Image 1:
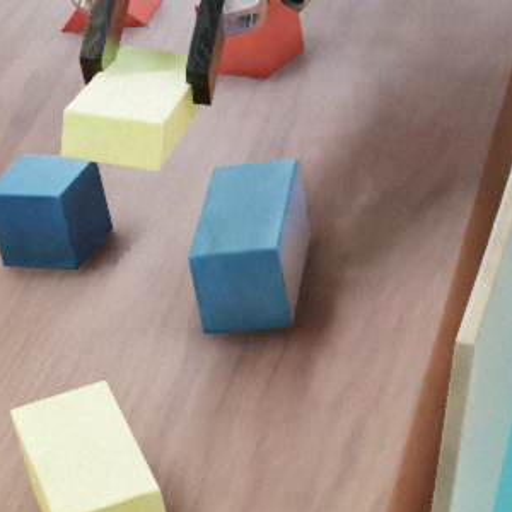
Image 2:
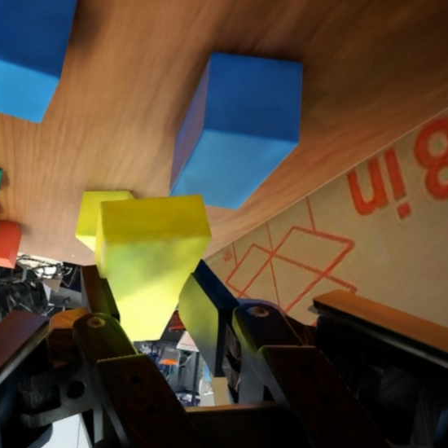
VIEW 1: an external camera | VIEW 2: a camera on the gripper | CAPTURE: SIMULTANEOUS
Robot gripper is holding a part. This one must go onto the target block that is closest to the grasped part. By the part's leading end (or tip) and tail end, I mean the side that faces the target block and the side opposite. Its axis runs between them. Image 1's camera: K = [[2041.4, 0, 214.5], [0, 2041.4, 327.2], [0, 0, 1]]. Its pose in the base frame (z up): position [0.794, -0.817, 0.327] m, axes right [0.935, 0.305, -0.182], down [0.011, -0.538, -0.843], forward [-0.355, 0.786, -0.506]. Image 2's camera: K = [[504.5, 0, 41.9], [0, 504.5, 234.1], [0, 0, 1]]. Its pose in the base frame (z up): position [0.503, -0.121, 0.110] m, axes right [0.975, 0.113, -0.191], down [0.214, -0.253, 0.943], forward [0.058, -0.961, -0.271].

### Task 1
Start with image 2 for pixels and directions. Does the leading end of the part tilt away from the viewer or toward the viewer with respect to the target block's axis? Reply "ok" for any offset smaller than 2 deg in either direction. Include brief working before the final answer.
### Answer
If it were straight, the part would be seen about 76° from end-on
It's seen about 65° from end-on
Its tail end leans 76 - 65 = 11° toward the viewer, so its leading end points away from the viewer
Answer: away
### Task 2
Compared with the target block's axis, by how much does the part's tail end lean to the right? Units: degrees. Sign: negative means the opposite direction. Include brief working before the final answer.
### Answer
Leading end at (132, 265)
10 mm back along its center line: (136, 291)
If it were straight, that would be at (128, 292)
The difference has a component of 8.1 px to the right
At about 2.87 px/mm, that's 8.1 / 2.87 = 2.8 mm
Its tail end leans asin(2.8 / 10) = 16° that way, so its leading end points to the left
Answer: 16
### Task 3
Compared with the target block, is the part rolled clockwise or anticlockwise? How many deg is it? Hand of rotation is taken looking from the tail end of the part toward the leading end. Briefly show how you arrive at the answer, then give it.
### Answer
Across its leading end, its midline runs from (92, 268) to (173, 262)
Matched to the target block, that would run from (92, 268) to (173, 262)
So it's rolled about 0°
Answer: 0 deg
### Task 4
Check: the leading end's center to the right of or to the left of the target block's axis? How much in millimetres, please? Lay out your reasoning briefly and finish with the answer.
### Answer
Leading end at (132, 265), target block at (222, 176)
Gap along the axis ≈ 35.6 mm
Pushed straight on, it lands at (146, 175)
Its miss has a component of 76.0 px to the left
Scale that way ≈ 2.8 px/mm
Offset = 76.0 / 2.8 = 27.1 mm
Answer: 27.1 mm left
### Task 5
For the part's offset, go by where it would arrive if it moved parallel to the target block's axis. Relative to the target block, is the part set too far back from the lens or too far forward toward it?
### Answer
Too far back from the lens, 5.4 mm.
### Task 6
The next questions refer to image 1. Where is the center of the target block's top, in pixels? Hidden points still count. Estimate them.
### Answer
(244, 205)
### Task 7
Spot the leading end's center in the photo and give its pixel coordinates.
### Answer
(137, 127)
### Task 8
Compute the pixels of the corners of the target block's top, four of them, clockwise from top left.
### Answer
(213, 165), (299, 157), (277, 248), (185, 256)
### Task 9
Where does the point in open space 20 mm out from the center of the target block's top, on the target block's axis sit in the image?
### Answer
(233, 149)
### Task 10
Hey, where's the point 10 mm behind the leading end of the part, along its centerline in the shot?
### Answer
(140, 95)
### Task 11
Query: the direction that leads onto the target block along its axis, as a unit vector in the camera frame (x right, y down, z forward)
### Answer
[0.18, 0.84, 0.51]
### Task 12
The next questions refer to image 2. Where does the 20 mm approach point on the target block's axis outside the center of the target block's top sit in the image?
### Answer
(217, 229)
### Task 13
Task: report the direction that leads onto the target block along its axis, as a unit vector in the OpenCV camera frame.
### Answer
[0.19, -0.94, 0.27]
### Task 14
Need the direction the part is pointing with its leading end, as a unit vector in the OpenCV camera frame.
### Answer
[-0.06, -0.87, 0.49]
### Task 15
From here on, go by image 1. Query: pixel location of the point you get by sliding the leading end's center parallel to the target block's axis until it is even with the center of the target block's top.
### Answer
(160, 227)
